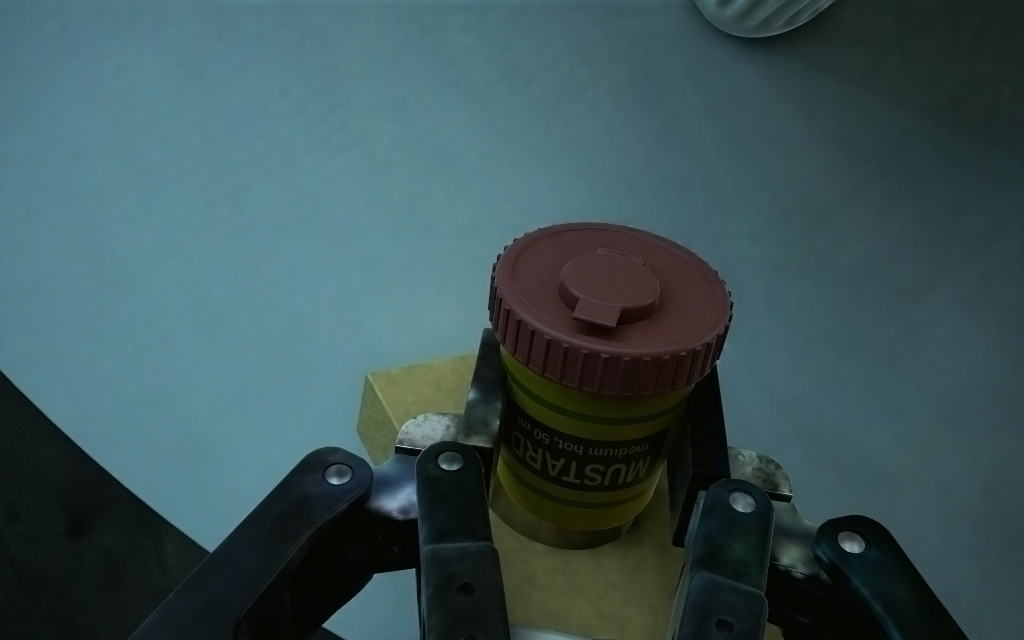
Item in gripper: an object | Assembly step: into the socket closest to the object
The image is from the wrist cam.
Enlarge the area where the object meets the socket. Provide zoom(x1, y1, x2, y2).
zoom(310, 180, 770, 640)
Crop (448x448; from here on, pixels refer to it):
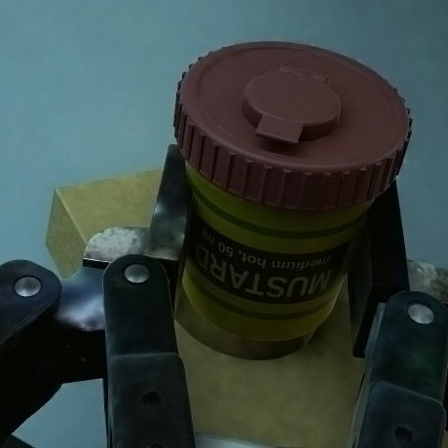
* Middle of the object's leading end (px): [258, 282]
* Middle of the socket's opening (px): [241, 291]
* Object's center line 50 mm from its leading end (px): [291, 115]
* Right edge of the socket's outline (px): [317, 324]
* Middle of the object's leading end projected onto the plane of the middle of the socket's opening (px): [250, 300]

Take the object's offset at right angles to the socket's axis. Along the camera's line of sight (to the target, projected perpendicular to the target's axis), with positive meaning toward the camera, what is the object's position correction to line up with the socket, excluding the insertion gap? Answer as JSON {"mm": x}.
{"mm": -1.6}

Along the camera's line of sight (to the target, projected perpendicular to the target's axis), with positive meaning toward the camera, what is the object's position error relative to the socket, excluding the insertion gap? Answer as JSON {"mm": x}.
{"mm": 1.6}
